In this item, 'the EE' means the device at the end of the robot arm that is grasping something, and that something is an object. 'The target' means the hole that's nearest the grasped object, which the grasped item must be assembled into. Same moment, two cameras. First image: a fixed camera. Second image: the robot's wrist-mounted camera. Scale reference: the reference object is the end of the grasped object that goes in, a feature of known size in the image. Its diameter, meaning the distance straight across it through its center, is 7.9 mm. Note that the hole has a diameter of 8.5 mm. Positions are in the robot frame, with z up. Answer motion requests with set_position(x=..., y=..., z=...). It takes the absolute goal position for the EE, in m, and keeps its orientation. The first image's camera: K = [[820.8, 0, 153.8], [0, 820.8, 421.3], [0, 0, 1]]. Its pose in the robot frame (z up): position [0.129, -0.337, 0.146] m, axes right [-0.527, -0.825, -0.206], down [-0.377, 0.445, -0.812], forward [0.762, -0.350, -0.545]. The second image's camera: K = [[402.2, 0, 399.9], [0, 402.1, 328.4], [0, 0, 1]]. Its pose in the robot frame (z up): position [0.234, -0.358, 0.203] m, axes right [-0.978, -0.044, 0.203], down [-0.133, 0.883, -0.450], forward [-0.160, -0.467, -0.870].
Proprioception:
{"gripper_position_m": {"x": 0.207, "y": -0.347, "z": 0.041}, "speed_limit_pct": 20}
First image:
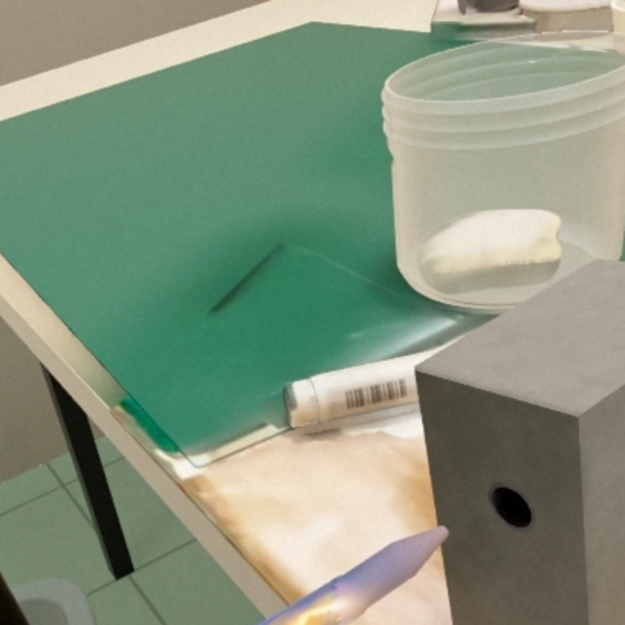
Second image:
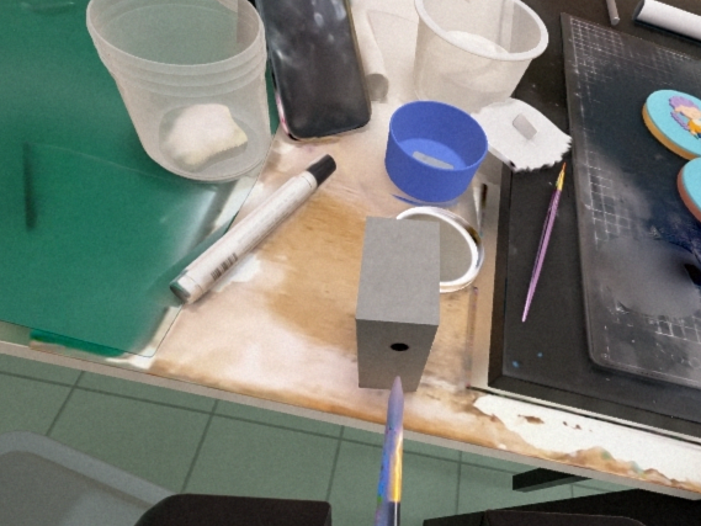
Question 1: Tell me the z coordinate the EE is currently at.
0.041
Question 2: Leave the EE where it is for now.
set_position(x=0.207, y=-0.347, z=0.041)
